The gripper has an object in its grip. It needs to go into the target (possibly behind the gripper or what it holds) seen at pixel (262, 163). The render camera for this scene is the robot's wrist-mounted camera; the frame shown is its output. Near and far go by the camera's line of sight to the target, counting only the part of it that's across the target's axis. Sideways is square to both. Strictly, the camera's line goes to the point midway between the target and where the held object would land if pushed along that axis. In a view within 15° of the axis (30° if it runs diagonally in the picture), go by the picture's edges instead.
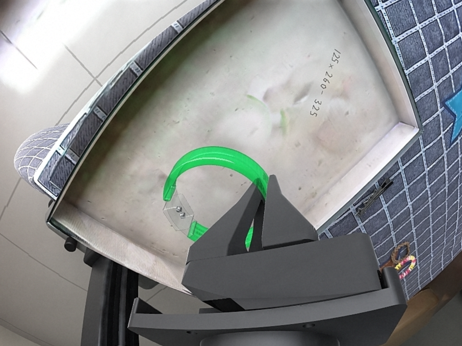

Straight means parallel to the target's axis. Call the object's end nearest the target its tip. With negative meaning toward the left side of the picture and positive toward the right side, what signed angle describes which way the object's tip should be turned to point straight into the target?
-20°
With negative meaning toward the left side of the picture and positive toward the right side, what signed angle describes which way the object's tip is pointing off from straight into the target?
+20°
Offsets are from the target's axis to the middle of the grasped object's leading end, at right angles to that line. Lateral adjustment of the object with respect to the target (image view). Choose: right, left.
Right
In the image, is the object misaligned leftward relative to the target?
Yes
